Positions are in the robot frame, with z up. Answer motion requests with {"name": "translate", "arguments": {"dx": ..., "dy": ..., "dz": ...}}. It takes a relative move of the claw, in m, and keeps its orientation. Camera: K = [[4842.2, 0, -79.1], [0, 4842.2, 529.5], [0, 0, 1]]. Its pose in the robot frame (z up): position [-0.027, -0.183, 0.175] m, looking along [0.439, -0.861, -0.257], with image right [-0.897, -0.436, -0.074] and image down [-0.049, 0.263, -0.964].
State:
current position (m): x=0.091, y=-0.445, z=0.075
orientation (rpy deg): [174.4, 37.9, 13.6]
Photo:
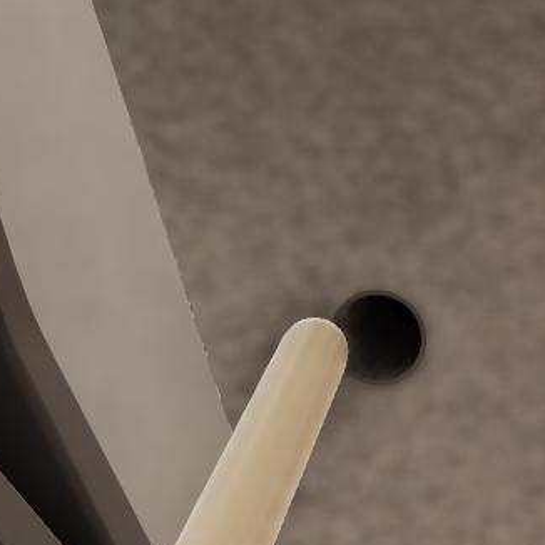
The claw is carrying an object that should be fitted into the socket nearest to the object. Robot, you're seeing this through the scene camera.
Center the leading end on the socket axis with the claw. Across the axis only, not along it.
{"name": "translate", "arguments": {"dx": -0.002, "dy": 0.000, "dz": -0.002}}
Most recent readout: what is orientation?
[174.4, 37.9, 13.6]
